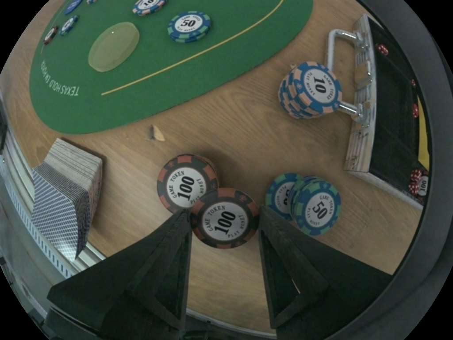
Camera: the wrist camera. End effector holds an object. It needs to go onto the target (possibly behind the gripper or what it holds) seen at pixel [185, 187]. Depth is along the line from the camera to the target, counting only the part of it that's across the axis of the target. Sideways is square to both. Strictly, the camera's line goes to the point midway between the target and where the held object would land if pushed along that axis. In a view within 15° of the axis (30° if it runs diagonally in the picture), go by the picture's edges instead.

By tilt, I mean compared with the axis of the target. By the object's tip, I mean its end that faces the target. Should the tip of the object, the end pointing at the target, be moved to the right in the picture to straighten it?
Yes

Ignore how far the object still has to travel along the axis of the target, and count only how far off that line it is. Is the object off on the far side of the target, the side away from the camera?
Yes

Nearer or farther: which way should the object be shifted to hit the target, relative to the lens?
Nearer

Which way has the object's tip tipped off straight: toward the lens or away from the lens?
Toward the lens, by 9°.

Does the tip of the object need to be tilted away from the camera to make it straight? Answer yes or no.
yes

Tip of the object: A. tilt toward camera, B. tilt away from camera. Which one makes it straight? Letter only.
B

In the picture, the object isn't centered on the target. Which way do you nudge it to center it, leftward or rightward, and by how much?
Leftward, 29.0 mm
